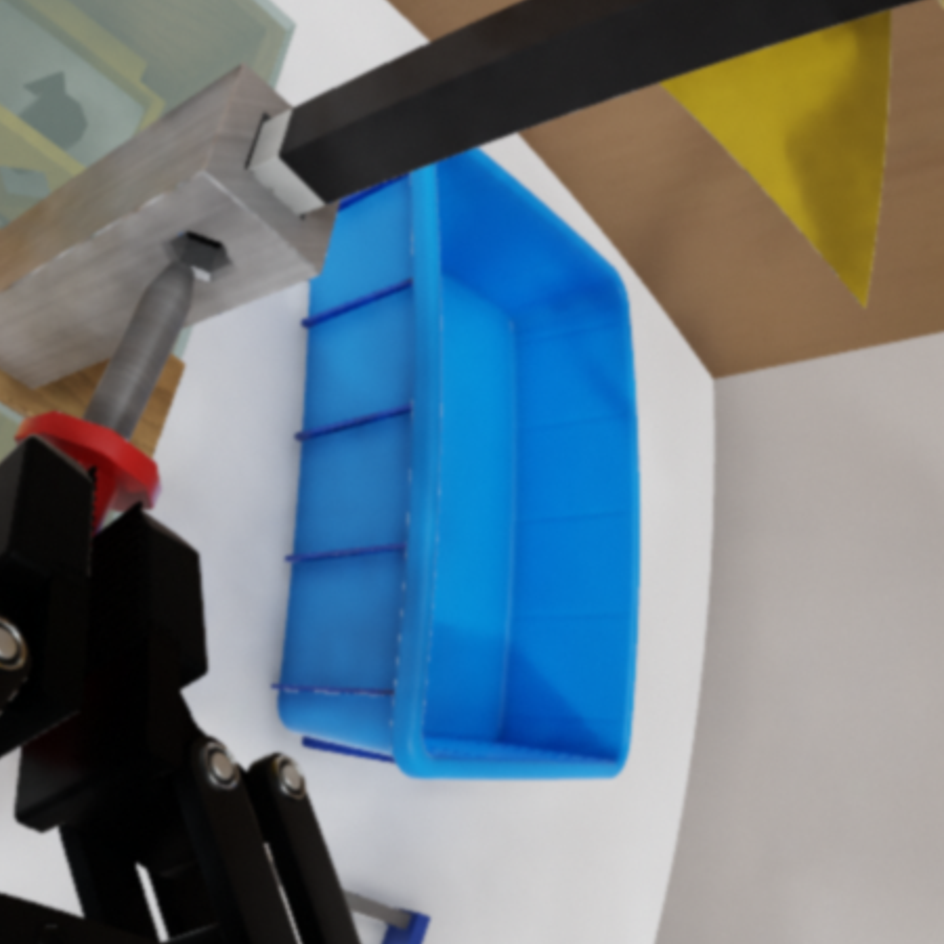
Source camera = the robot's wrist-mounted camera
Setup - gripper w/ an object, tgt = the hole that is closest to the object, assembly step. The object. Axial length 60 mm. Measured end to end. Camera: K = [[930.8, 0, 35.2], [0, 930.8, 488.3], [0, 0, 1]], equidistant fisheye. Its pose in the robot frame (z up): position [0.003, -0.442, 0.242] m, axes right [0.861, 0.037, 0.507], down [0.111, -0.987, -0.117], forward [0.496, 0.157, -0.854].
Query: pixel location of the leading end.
(182, 268)
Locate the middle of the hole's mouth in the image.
(198, 256)
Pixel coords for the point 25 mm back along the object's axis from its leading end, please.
(101, 437)
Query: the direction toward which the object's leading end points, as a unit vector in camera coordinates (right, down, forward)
[0.43, -0.85, 0.30]
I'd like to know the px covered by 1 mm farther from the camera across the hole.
4.8
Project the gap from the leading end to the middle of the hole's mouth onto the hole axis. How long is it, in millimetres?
1.9 mm
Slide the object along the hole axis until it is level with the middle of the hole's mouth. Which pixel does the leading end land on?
(187, 256)
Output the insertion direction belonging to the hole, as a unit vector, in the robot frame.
[0.38, 0.93, 0.00]
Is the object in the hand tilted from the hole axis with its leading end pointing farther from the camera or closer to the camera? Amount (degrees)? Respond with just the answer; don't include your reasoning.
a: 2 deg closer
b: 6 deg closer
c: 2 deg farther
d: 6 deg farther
a
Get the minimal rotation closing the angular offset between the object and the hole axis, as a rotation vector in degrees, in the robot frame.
[-3, 1, 3]
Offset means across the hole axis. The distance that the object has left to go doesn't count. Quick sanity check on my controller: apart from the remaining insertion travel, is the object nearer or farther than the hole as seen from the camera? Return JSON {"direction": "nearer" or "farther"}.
{"direction": "farther"}
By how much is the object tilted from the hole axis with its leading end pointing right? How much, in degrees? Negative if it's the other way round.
+4
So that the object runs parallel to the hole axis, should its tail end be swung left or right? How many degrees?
Right, 4 deg
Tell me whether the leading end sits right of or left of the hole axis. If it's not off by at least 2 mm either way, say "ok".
ok
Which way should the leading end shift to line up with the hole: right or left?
Right
